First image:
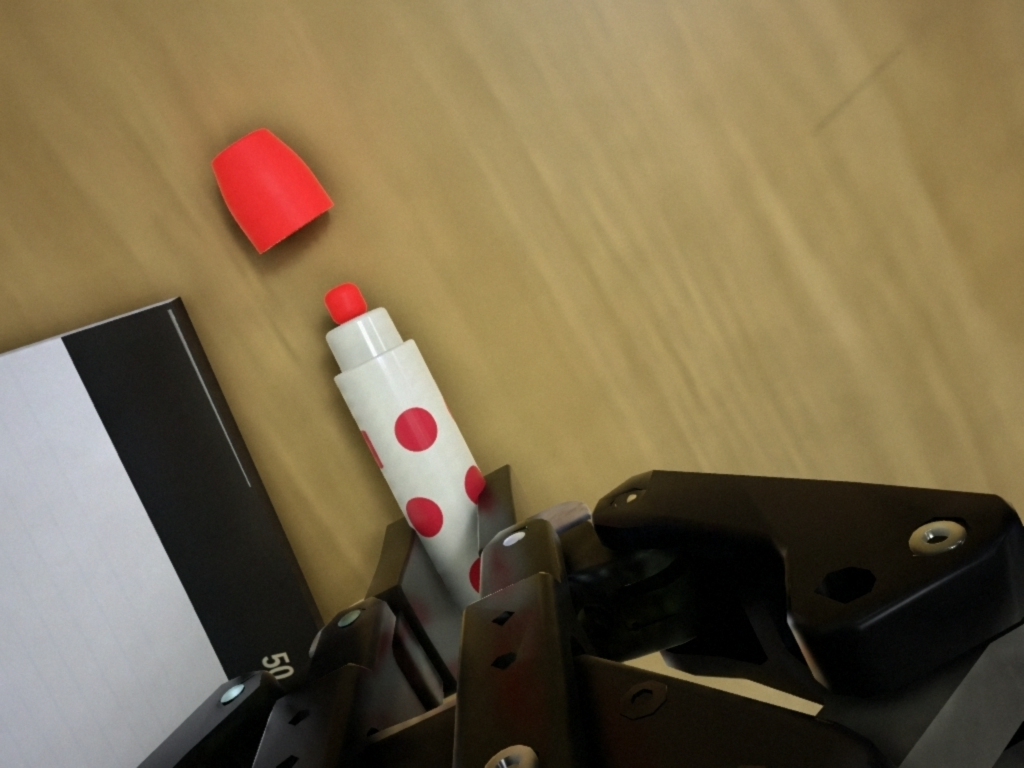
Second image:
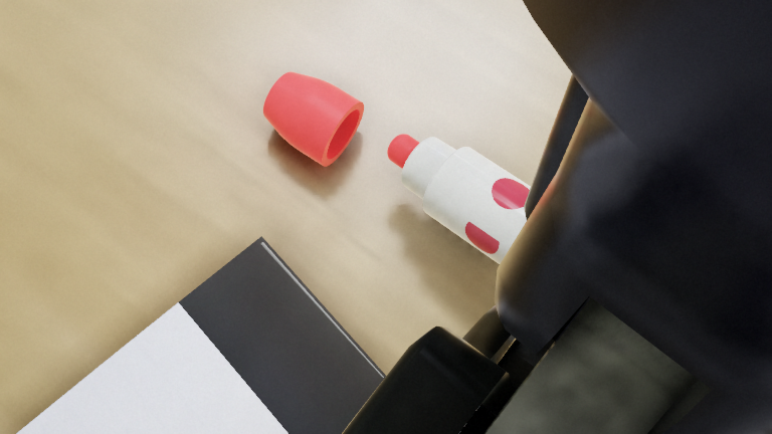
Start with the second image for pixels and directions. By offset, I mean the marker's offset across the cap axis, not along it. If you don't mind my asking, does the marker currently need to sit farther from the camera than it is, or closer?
farther

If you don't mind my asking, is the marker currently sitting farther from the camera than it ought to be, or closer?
closer

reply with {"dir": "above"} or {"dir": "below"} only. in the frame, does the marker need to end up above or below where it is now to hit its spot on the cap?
{"dir": "below"}

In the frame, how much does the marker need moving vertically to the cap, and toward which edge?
4 mm, toward the bottom edge

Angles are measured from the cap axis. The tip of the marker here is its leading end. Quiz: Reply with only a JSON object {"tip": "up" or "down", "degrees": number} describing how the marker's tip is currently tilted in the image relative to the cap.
{"tip": "up", "degrees": 2}

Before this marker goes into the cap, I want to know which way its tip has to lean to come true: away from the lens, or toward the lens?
Toward the lens

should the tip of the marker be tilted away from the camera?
no
